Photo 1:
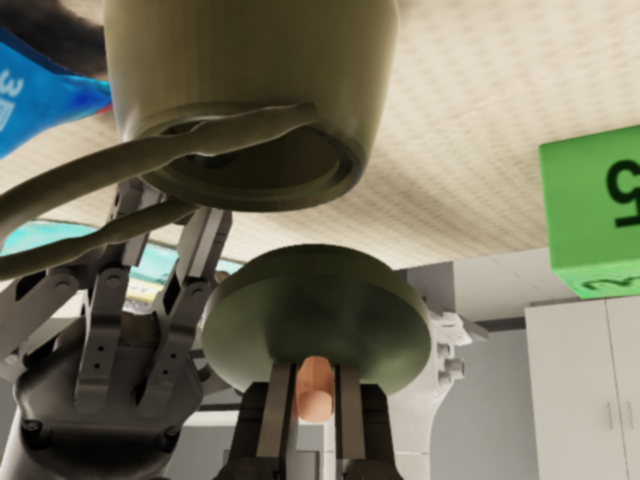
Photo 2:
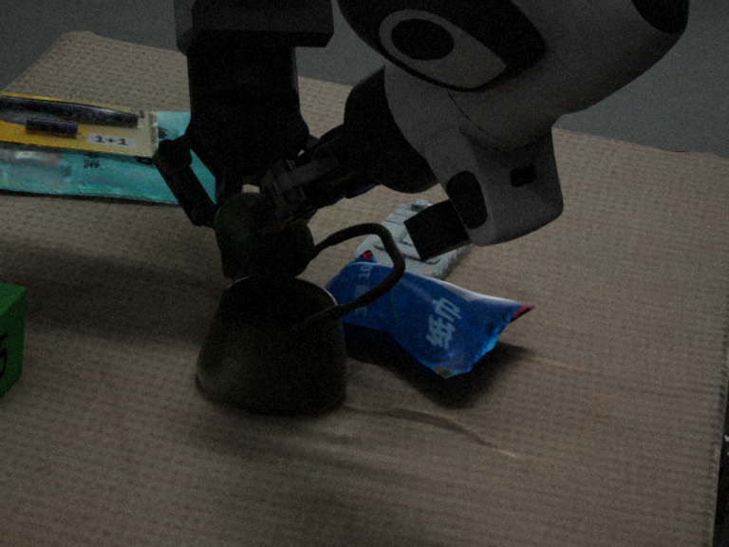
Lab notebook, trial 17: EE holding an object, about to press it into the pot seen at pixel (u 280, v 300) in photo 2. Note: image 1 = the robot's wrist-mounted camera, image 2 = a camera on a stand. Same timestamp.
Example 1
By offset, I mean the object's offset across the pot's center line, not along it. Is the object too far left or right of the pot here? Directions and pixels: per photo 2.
left
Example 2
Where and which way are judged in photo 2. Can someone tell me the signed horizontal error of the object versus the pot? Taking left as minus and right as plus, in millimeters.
-18.6 mm
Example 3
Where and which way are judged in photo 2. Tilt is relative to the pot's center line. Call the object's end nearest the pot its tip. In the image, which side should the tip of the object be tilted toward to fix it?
Right
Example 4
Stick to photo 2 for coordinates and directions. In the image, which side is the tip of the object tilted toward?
Left
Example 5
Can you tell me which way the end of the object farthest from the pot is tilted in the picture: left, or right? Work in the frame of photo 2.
Right
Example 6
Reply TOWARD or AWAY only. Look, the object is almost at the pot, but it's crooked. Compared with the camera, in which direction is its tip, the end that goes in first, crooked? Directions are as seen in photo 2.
AWAY
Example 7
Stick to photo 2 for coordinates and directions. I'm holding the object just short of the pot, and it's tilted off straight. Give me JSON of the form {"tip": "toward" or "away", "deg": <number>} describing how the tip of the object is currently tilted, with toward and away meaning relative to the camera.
{"tip": "away", "deg": 18}
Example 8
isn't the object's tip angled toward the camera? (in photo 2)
no
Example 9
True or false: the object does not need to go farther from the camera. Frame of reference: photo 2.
False
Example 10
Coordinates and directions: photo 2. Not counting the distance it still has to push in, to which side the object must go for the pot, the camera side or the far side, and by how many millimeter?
To the far side, 14.7 mm.
